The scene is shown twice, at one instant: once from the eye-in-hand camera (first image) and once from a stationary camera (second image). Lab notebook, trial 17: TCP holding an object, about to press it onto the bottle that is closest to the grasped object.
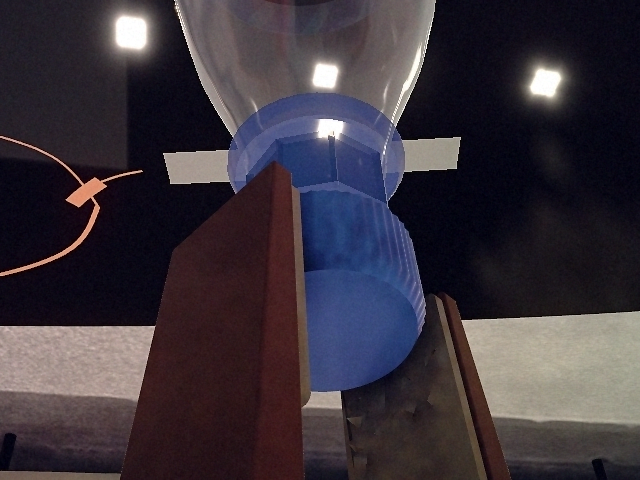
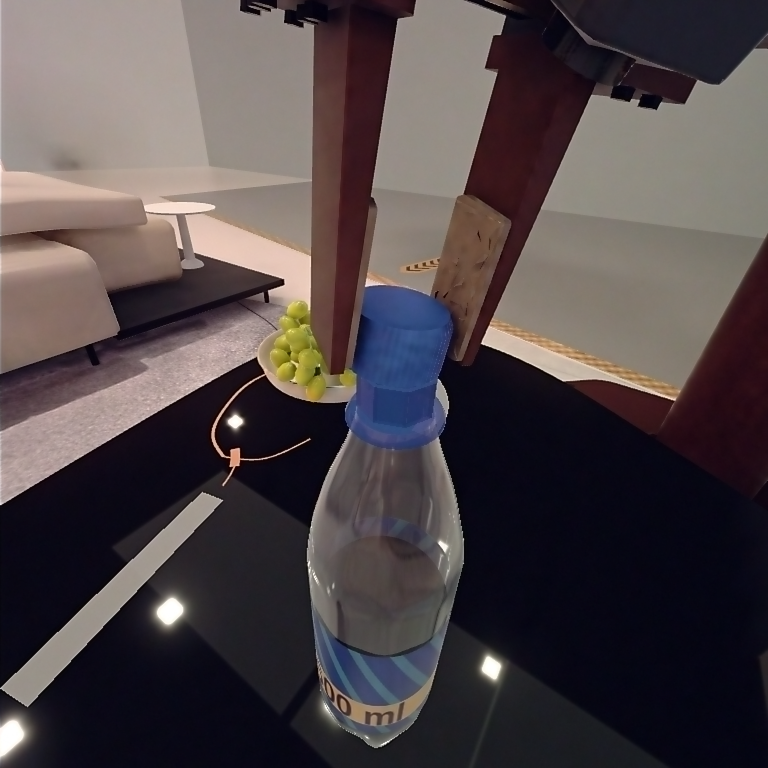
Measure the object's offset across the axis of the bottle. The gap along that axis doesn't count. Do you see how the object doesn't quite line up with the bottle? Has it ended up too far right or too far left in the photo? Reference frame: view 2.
It's ended up too far left.

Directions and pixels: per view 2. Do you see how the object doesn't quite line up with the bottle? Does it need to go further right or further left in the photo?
It needs to go further right.

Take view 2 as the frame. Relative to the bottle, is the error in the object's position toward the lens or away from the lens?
Away from the lens

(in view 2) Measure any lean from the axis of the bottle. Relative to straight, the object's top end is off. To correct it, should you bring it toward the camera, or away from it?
away

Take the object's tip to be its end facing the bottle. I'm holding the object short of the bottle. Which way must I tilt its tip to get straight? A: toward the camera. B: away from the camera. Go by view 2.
A

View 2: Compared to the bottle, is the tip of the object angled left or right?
Left.

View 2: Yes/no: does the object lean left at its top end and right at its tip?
no
